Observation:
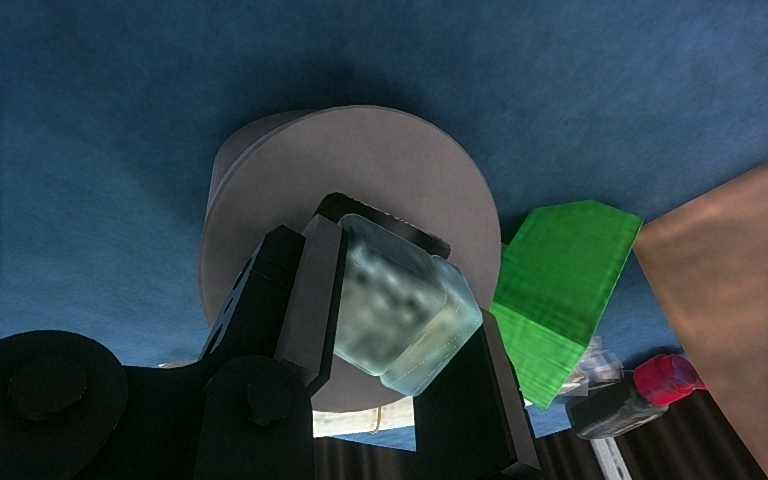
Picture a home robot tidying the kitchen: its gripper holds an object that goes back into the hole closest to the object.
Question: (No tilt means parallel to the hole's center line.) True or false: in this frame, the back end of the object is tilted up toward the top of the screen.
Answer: False

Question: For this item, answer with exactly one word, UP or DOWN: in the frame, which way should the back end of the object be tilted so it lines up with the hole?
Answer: UP

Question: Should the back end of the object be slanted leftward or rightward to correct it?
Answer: It should be slanted rightward.

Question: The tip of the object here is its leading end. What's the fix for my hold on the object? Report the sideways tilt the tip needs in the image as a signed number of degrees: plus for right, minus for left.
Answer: -12°

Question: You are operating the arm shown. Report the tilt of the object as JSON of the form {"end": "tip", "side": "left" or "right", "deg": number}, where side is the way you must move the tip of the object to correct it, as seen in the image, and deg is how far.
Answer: {"end": "tip", "side": "left", "deg": 12}

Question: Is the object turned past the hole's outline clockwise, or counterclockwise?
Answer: clockwise

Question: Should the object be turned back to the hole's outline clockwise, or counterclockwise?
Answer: counterclockwise

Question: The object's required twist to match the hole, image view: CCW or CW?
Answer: CCW
